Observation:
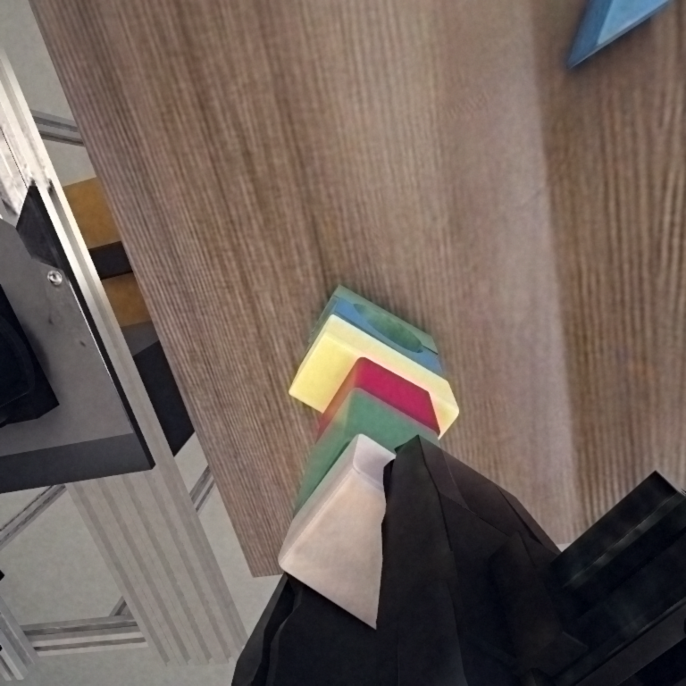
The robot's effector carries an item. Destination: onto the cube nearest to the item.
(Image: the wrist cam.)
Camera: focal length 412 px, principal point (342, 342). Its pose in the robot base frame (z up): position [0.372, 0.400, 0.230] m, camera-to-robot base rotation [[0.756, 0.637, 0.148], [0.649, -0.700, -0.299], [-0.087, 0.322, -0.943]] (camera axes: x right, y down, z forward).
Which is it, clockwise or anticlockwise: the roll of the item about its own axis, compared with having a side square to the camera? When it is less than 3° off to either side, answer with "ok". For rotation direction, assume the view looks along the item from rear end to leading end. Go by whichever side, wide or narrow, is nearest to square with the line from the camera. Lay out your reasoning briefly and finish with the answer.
Across its leading end, its midline runs from (324, 475) to (434, 547)
Square to the camera, that would run from (314, 501) to (447, 521)
So it's rolled about 29° clockwise
So: Clockwise
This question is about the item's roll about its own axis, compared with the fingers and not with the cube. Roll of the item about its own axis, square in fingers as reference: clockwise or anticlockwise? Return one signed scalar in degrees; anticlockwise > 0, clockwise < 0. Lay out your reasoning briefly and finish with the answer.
Across its leading end, its midline runs from (324, 475) to (434, 547)
Square in the fingers, that would run from (325, 474) to (433, 548)
So it's rolled about 1° anticlockwise
So: +1
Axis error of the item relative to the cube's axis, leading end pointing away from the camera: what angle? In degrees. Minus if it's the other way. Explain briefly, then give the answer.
If it were straight, the item would be seen about 41° from end-on
It's seen about 37° from end-on
Its rear end leans 41 - 37 = 4° nearer to the camera, so its leading end points further from the camera
So: +4
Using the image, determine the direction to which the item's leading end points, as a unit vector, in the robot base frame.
[0.09, -0.01, -1.00]
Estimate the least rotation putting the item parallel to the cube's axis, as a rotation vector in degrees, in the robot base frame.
[0, 5, 0]
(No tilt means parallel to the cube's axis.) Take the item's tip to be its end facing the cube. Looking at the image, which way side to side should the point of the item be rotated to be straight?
Left
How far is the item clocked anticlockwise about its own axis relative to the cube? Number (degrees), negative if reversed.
-2
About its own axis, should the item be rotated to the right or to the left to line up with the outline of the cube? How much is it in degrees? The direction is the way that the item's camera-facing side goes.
Left, 2°
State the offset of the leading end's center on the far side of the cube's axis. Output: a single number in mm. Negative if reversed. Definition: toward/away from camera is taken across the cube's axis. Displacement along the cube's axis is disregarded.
-2.7
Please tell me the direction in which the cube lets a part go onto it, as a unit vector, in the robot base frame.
[0.00, 0.00, -1.00]
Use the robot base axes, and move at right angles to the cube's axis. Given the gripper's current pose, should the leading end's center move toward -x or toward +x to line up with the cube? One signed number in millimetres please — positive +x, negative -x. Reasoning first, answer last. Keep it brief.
Move to the right ≈ -2.2 mm, along [0.75, 0.66, 0.00]
Move further from the camera ≈ 2.7 mm, along [0.66, -0.75, 0.00]
x: -2.2 × 0.75 + 2.7 × 0.66 = 0.1 mm
So: +0.1
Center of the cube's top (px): (370, 511)
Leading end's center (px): (379, 511)
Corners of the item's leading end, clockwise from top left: (359, 428), (474, 504), (398, 586), (292, 517)
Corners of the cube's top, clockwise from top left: (347, 436), (458, 498), (390, 577), (287, 523)
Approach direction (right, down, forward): [0.09, -0.32, 0.94]
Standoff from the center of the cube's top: 3.0 mm
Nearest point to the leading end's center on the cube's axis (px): (369, 520)
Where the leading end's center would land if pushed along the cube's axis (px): (379, 502)
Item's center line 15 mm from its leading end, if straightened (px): (379, 565)
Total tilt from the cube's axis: 5°
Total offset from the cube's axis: 3.5 mm
